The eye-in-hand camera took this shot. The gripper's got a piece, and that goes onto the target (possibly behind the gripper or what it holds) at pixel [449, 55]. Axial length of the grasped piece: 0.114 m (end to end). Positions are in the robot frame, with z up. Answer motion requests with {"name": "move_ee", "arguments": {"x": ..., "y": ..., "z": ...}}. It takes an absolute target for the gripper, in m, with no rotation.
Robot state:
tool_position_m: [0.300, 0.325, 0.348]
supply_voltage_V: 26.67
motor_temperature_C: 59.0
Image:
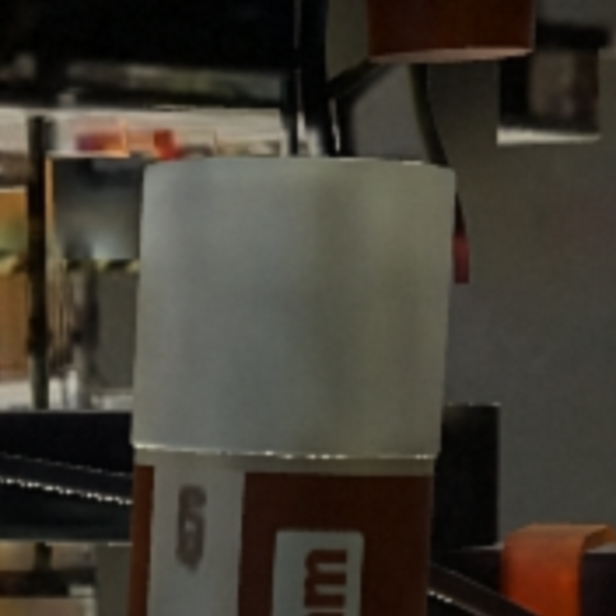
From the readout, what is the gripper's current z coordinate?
0.348
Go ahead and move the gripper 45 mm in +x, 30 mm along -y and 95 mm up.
{"name": "move_ee", "arguments": {"x": 0.345, "y": 0.295, "z": 0.443}}
